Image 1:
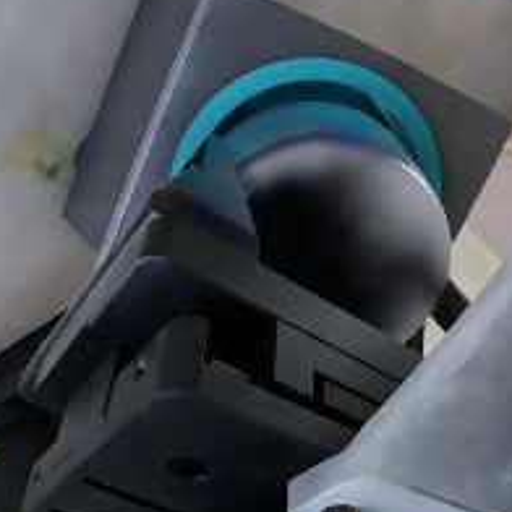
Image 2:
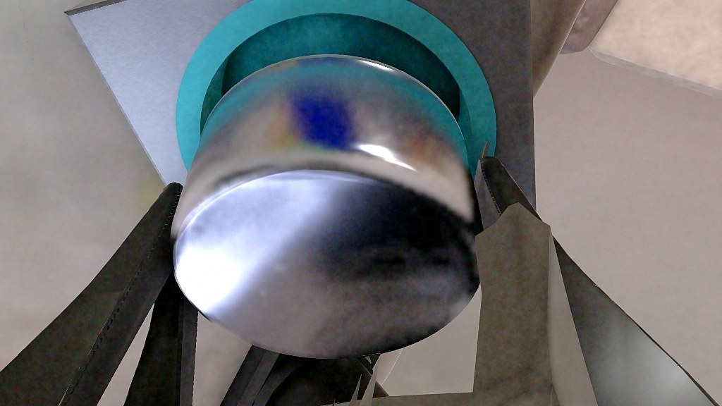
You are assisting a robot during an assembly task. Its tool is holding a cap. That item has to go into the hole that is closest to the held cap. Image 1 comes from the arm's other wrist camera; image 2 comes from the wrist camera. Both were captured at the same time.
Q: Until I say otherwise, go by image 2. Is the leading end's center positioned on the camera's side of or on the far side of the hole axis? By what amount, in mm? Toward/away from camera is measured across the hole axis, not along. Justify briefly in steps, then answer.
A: Image 2: leading end at [334, 174], hole at [336, 152]
Image 1: leading end at [304, 214], hole at [310, 199]
Let g be the gap along the axis, d the offset away from image 2's camera, and s the offset to the right in image 2
s ≈ 0.3 mm
In image 2 it looks 6.0 mm out along the axis: 0.51 g + 0.86 d = 6.0
In image 1 it looks -3.9 mm across the axis (right is positive): -0.98 d + 0.19 s = -3.9
Solving: g = 5.0 mm, d = 4.0 mm
Answer: far side, 4.0 mm

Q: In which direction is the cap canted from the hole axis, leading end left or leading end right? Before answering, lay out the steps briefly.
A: Leading end at [334, 174]
30 mm back along its center line: [330, 259]
If it were straight, that would be at [325, 249]
The difference has a component of 6.0 px right
At about 4.51 px/mm, that's 6.0 / 4.51 = 1.3 mm
Its rear end leans asin(1.3 / 30) = 2° that way, so its leading end points left
Answer: left

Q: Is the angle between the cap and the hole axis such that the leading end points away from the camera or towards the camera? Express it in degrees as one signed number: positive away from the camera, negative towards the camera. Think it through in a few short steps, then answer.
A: Leading end at [334, 174]
30 mm back along its center line: [330, 259]
If it were straight, that would be at [325, 249]
The difference has a component of 9.5 px away from the camera
At about 3.31 px/mm, that's 9.5 / 3.31 = 2.9 mm
Its rear end leans asin(2.9 / 30) = 6° that way, so its leading end points towards the camera
Answer: -6
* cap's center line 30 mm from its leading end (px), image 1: [323, 264]
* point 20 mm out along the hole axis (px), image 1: [325, 221]
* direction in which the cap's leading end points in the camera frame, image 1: [-0.07, -0.48, 0.87]
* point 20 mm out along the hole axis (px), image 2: [330, 195]
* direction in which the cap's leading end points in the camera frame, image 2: [-0.01, -0.68, 0.74]
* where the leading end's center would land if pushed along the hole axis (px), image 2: [335, 164]
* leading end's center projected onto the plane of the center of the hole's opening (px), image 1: [301, 209]

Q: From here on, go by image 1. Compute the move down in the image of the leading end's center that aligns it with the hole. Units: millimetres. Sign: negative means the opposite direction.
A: -3.0

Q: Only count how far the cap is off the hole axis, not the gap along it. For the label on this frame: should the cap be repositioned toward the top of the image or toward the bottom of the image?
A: Top

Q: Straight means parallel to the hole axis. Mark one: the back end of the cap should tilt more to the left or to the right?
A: right

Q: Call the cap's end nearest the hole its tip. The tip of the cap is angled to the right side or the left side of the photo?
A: It is angled to the right side.

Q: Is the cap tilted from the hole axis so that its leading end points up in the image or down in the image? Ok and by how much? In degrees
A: up, 6 degrees

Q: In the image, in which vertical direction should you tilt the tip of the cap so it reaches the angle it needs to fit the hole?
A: Down
